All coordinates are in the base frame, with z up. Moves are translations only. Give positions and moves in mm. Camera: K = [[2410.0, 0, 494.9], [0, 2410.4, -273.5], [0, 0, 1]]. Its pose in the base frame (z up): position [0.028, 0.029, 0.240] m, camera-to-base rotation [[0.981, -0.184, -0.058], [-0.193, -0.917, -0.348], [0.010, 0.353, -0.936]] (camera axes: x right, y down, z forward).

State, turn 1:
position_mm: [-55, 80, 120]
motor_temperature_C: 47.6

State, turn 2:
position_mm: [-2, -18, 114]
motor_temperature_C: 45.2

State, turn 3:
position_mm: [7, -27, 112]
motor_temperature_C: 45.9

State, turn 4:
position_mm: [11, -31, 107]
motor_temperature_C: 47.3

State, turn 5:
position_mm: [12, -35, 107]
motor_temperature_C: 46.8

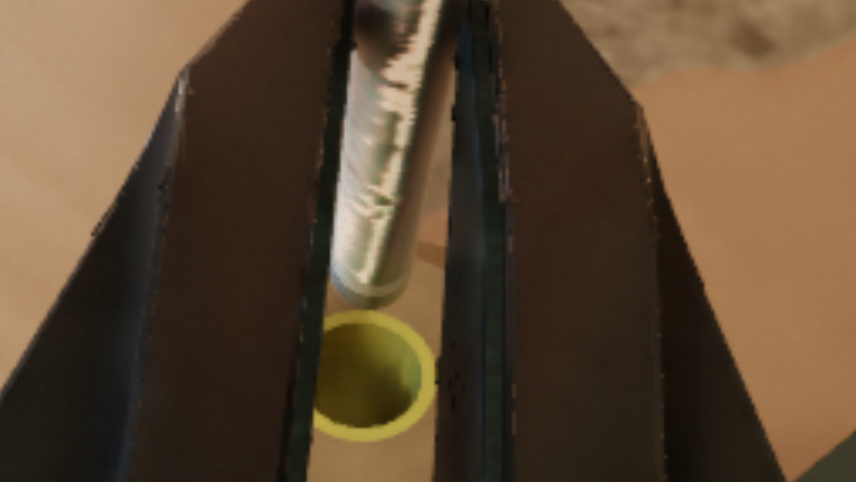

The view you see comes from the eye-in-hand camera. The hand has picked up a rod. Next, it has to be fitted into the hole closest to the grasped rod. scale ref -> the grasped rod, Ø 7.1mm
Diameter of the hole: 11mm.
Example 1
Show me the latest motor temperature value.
46.8 C
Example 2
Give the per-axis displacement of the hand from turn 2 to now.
[14, -17, -7]
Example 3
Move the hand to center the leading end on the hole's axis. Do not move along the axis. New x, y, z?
[12, -36, 108]
